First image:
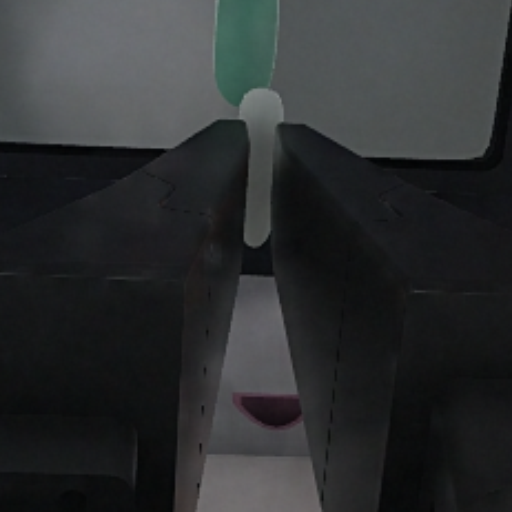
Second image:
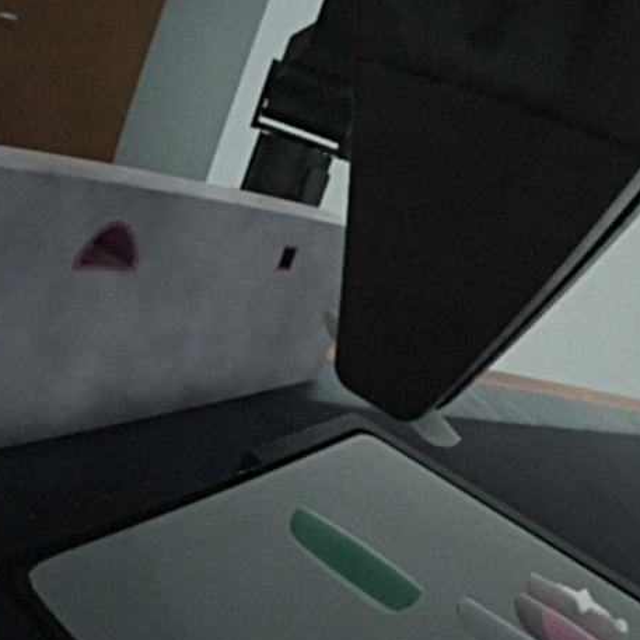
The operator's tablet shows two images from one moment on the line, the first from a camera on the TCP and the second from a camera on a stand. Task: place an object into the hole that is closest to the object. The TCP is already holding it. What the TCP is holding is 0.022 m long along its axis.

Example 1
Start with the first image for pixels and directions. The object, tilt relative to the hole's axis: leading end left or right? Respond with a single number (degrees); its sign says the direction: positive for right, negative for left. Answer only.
1
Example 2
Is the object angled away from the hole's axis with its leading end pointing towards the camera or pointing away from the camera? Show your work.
If it were straight, the object would be seen about 54° from end-on
It's seen about 70° from end-on
Its rear end leans 70 - 54 = 16° away from the camera, so its leading end points towards the camera
So: Towards
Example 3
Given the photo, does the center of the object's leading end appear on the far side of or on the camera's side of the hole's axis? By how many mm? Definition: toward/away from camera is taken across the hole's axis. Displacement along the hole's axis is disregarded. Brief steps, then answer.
The first image: leading end at (254, 246), hole at (275, 412)
The second image: leading end at (326, 312), hole at (112, 245)
Let g be the gap along the axis, d the offset away from the first image's camera, and s the offset to the right in the first image
s ≈ -4.7 mm
In the first image it looks 21.4 mm out along the axis: 0.75 g + 0.67 d + 0.01 s = 21.4
In the second image it looks -5.9 mm across the axis (down is positive): 0.97 d + 0.26 s = -5.9
Solving: g = 32.9 mm, d = -4.8 mm
So: 4.8 mm to the camera's side
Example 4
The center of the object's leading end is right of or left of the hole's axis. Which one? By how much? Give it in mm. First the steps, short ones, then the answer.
Leading end at (254, 246), hole at (275, 412)
Gap along the axis ≈ 33.1 mm
Pushed straight in, it lands at (241, 432)
Its miss has a component of 32.0 px left
Scale that way ≈ 6.8 px/mm
Offset = 32.0 / 6.8 = 4.7 mm
So: 4.7 mm left
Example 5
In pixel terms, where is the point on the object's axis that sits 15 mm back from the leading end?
(260, 139)
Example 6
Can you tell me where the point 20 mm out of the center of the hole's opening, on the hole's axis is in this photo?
(283, 304)
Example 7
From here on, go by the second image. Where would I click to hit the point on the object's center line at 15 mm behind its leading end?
(413, 399)
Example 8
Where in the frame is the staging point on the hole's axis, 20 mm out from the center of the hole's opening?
(210, 301)
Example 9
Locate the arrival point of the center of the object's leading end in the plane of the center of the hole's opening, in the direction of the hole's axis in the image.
(145, 219)
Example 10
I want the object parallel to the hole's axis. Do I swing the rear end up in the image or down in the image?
Up
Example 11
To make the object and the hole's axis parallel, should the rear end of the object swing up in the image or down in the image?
Up
